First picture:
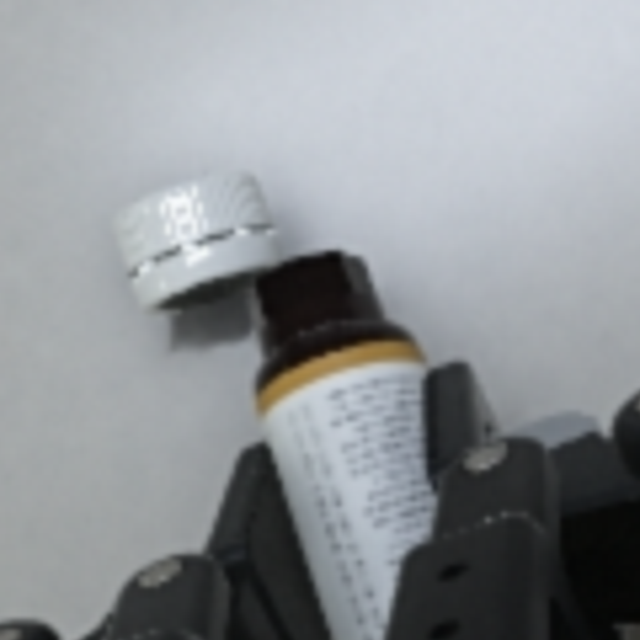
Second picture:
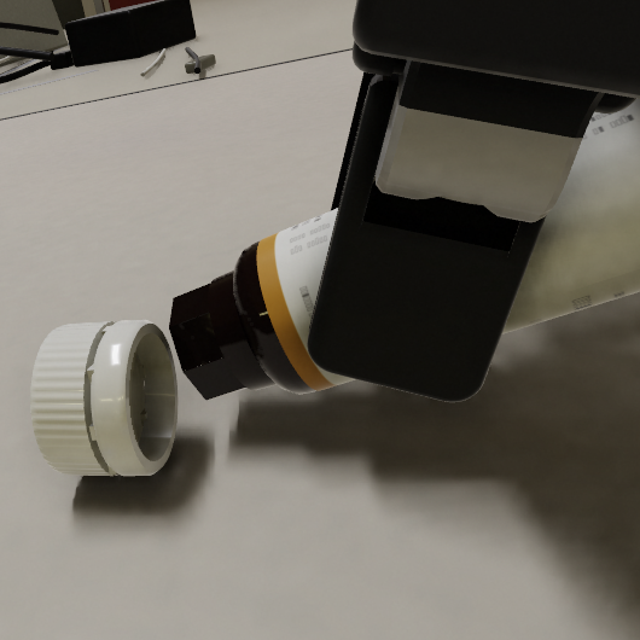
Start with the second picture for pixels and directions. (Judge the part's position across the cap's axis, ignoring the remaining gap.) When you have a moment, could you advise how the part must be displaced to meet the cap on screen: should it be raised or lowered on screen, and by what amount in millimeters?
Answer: Lowered, 7.1 mm

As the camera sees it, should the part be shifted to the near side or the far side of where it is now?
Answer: the near side

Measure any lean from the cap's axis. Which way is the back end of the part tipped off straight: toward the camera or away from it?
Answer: The back end is tipped toward the camera.

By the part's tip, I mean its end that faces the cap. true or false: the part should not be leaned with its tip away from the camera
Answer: true

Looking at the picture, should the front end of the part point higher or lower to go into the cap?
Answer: higher
